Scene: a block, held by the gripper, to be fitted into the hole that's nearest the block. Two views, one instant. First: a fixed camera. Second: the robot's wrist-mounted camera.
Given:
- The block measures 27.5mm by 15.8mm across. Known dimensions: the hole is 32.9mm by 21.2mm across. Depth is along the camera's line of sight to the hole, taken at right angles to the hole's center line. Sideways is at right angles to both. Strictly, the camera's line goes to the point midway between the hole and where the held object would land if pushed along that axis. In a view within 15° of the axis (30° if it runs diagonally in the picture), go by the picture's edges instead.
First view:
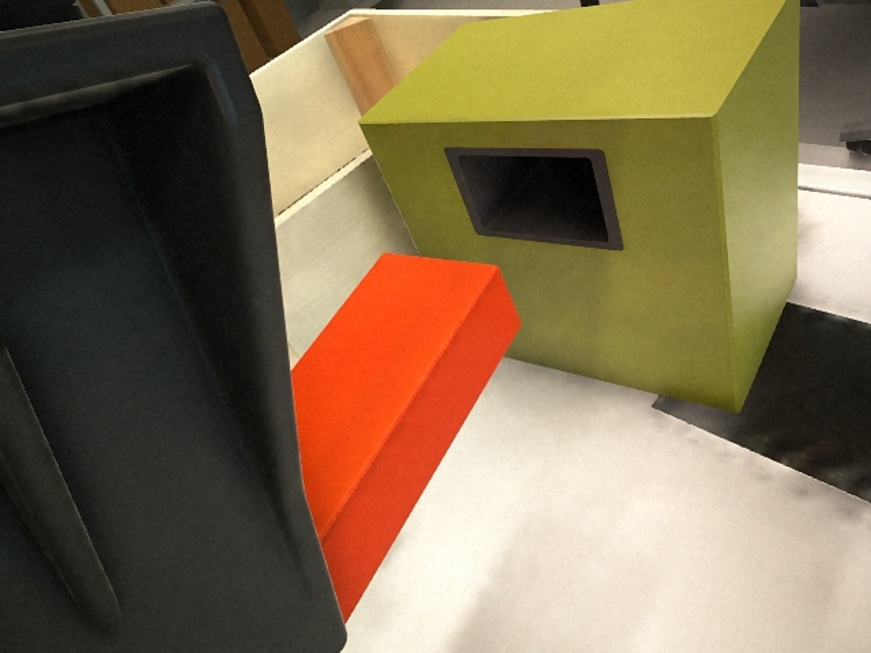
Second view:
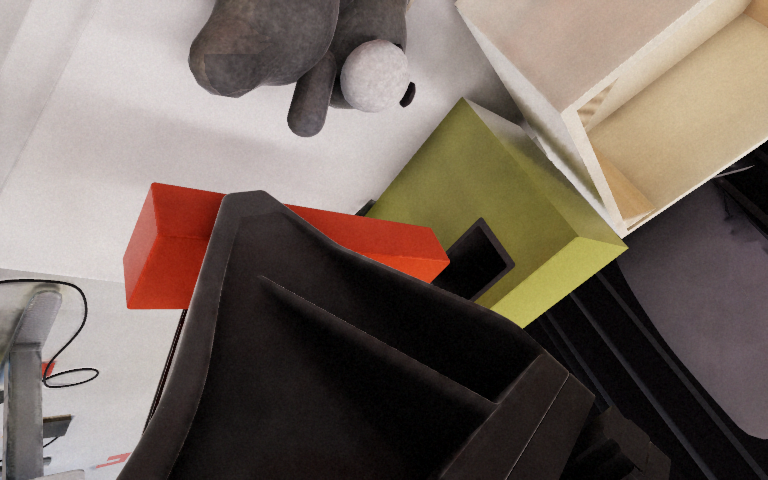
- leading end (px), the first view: (451,286)
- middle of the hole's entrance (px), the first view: (531,197)
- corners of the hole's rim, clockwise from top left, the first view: (456,155), (590,157), (609,242), (484,229)
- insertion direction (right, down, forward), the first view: [0.54, -0.70, 0.48]
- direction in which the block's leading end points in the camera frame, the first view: [0.49, -0.73, 0.47]
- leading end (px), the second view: (417,268)
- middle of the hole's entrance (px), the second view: (464,270)
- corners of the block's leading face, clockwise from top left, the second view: (431,226), (451,262), (404,309), (388,274)
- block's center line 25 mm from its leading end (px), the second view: (363,264)
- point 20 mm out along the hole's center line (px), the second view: (433,268)
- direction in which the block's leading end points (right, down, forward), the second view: [0.75, 0.09, 0.65]
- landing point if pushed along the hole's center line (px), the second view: (468,272)
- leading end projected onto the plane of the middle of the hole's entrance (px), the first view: (525,192)
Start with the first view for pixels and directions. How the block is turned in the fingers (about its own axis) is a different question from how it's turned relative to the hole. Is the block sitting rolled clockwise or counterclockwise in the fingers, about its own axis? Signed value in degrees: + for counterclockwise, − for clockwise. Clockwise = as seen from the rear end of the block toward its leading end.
-7
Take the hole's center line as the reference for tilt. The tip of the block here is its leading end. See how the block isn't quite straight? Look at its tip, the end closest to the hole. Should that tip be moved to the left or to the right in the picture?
Right
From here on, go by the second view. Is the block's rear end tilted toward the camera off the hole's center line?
no
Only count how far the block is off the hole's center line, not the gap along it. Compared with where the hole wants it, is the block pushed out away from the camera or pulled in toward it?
Pulled in
